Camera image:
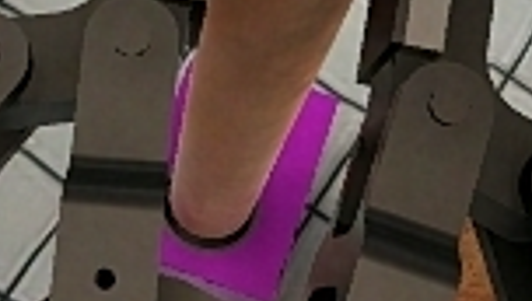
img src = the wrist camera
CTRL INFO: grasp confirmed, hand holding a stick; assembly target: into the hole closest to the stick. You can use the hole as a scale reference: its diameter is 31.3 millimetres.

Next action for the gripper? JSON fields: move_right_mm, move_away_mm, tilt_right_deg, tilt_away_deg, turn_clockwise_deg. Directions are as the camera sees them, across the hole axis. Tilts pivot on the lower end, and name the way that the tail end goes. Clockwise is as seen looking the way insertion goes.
{"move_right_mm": 0.0, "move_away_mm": -0.4, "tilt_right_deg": -1, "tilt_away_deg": 0, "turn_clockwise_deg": 0}
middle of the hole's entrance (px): [209, 202]
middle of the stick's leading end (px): [210, 198]
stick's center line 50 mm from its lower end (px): [227, 147]
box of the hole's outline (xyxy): [162, 158, 256, 248]
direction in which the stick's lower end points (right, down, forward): [-0.07, 0.36, 0.93]
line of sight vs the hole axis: 18°

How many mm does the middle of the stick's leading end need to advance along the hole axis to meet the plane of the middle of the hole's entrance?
Can't tell exactly from this far: about 0 to 16 mm. A closer look would settle it.
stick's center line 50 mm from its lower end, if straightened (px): [225, 145]
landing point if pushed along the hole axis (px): [210, 201]
